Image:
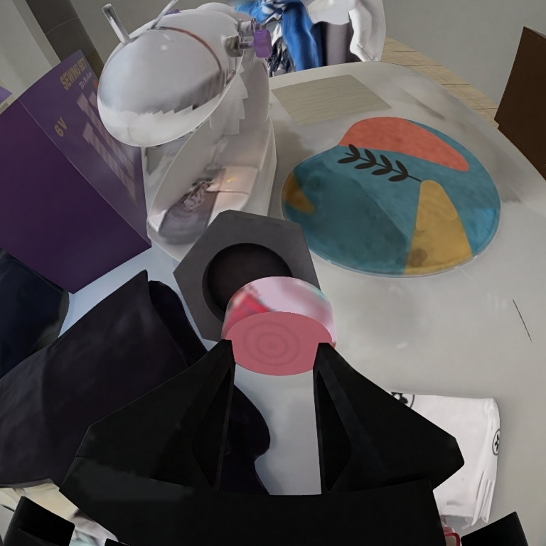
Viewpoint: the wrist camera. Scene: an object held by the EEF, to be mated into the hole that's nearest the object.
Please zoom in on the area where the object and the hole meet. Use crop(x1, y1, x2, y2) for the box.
crop(180, 190, 410, 420)
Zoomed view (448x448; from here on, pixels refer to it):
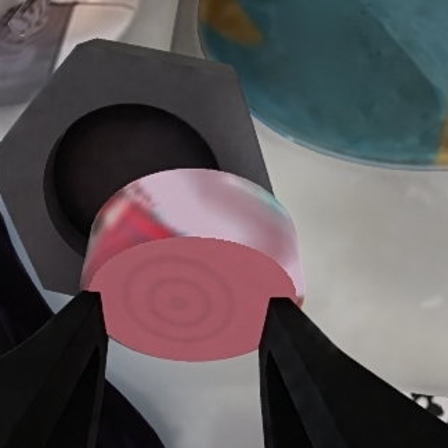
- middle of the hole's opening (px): (131, 193)
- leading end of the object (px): (193, 245)
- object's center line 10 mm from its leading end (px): (192, 278)
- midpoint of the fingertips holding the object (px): (184, 303)
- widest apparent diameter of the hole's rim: 181 px
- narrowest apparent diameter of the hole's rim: 168 px
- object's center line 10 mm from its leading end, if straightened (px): (192, 265)
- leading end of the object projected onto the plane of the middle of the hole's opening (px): (194, 213)
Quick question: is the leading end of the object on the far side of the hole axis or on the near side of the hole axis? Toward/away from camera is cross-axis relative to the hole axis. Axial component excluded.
far side
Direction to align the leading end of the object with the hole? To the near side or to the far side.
near side
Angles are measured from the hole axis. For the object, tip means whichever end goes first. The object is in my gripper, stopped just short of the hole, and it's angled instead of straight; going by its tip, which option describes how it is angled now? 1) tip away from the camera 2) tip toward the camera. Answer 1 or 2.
2
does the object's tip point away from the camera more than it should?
no
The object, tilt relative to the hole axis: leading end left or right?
left
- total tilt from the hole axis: 21.4°
